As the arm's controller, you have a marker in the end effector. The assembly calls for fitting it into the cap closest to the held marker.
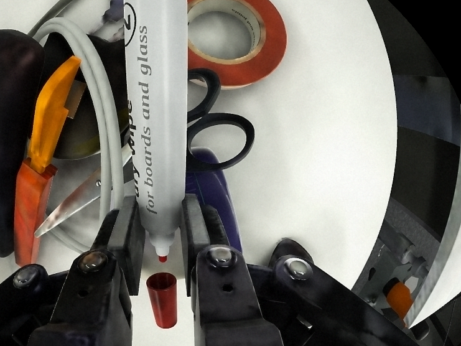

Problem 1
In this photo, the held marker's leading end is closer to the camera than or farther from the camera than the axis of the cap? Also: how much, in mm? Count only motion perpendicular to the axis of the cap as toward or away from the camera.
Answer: 7.3 mm farther

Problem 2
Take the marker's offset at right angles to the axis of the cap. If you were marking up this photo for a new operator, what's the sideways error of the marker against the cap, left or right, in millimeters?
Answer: Right, 2.0 mm

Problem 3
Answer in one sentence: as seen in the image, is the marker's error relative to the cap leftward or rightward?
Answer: Its error is rightward.

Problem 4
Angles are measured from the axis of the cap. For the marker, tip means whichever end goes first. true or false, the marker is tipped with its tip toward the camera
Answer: false

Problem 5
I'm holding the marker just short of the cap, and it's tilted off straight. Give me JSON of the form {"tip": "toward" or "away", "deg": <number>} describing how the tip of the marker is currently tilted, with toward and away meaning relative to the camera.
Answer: {"tip": "away", "deg": 15}

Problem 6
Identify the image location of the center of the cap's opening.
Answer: (161, 280)

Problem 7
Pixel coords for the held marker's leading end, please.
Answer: (162, 260)

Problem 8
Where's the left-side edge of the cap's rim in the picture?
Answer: (148, 282)

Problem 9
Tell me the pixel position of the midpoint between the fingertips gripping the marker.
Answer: (161, 214)

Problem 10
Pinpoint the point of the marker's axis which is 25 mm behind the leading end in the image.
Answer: (161, 220)

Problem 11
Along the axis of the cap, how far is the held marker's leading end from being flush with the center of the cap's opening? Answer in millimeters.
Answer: 6.7 mm

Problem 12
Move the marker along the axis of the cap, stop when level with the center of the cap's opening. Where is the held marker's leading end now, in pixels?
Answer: (164, 271)

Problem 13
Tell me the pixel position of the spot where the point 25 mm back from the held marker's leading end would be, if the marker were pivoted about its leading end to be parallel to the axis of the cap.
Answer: (157, 213)

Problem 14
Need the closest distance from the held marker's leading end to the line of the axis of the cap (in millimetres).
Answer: 7.5
